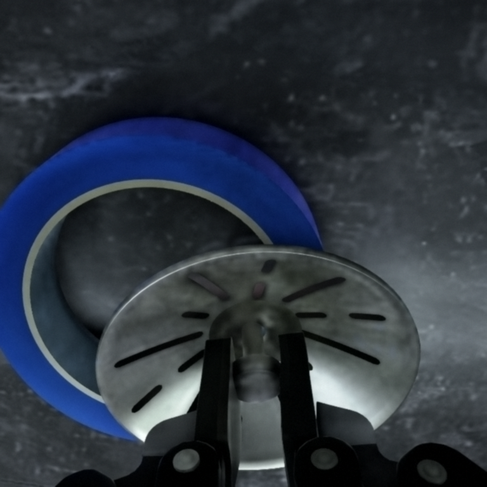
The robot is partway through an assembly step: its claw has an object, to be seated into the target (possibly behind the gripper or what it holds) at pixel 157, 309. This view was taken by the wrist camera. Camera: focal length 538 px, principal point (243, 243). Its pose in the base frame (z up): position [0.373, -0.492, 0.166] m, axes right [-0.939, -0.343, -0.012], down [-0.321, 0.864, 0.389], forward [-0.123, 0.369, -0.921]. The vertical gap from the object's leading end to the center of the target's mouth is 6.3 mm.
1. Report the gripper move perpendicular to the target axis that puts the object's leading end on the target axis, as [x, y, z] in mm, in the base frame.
[28.7, 6.8, 0.0]
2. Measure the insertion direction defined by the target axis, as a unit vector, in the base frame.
[0.00, 0.00, -1.00]
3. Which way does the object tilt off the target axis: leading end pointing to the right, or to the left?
left
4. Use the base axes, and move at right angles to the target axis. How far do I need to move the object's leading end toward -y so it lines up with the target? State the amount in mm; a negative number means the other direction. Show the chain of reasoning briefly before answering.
Move to the right ≈ -29.5 mm, along [-0.98, -0.20, 0.00]
Move away from the viewer ≈ 1.0 mm, along [-0.20, 0.98, 0.00]
y: -29.5 × -0.2 + 1.0 × 0.98 = 6.9 mm
Answer: -6.9
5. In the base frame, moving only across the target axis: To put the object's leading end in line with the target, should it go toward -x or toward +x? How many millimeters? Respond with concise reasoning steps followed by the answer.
Move to the right ≈ -29.5 mm, along [-0.98, -0.20, 0.00]
Move away from the viewer ≈ 1.0 mm, along [-0.20, 0.98, 0.00]
x: -29.5 × -0.98 + 1.0 × -0.2 = 28.7 mm
Answer: +x, 28.7 mm
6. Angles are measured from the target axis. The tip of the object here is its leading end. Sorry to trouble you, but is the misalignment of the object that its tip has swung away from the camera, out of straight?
No
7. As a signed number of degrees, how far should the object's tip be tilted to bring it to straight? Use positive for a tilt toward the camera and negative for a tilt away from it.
-12°
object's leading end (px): (255, 331)
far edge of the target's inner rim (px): (147, 410)
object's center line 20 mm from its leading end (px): (260, 385)
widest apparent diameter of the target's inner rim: 258 px
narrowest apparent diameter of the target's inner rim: 220 px
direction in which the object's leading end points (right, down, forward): [-0.04, -0.58, 0.81]
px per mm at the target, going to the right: 3.4
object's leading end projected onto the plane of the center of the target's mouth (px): (255, 319)
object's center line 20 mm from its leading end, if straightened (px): (256, 373)
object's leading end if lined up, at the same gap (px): (154, 320)
